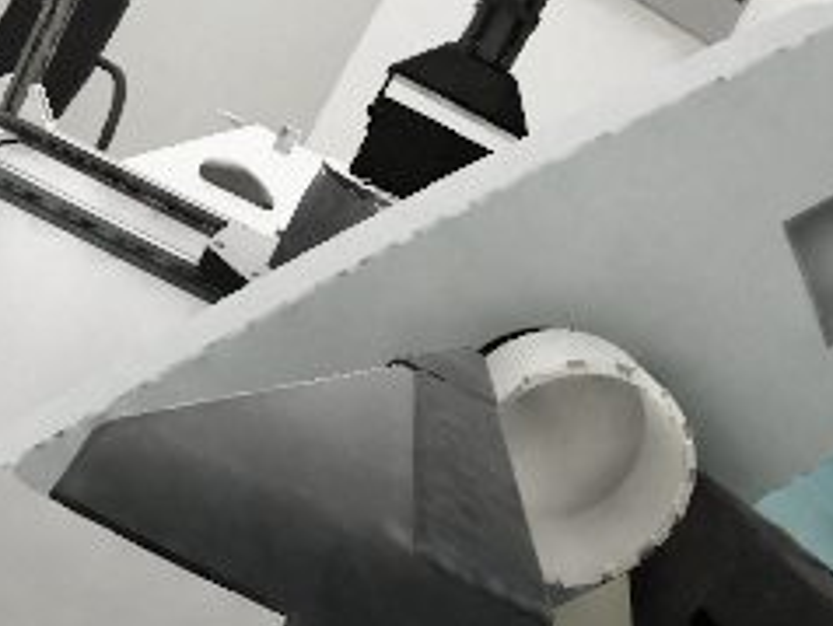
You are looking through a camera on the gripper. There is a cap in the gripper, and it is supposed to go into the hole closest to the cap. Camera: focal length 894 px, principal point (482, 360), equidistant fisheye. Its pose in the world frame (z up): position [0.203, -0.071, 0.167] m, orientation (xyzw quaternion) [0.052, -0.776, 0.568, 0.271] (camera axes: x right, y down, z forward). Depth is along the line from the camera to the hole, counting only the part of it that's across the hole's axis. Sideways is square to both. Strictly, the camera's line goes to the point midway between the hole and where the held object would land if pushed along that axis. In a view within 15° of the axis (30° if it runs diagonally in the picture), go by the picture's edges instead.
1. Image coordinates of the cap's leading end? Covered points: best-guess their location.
(550, 428)
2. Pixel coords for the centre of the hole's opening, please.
(540, 430)
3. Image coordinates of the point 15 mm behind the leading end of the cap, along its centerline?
(574, 470)
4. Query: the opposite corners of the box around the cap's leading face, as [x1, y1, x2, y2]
[446, 327, 650, 521]
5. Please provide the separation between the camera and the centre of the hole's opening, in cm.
12.9 cm
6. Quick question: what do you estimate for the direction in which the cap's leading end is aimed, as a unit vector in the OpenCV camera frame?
[-0.13, -0.29, 0.95]
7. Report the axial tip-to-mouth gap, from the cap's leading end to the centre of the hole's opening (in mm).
2.6 mm
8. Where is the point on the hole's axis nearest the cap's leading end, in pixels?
(543, 437)
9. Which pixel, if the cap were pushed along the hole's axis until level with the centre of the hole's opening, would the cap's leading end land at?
(547, 421)
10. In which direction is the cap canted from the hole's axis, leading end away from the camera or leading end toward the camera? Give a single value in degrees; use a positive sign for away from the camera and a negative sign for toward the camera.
0
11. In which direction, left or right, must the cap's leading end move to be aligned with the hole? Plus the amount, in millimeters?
left, 1.5 mm
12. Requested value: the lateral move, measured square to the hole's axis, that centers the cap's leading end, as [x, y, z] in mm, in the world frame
[0.3, 0.0, -1.6]
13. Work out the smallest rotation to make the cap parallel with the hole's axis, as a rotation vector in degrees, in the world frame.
[-1, 0, 0]
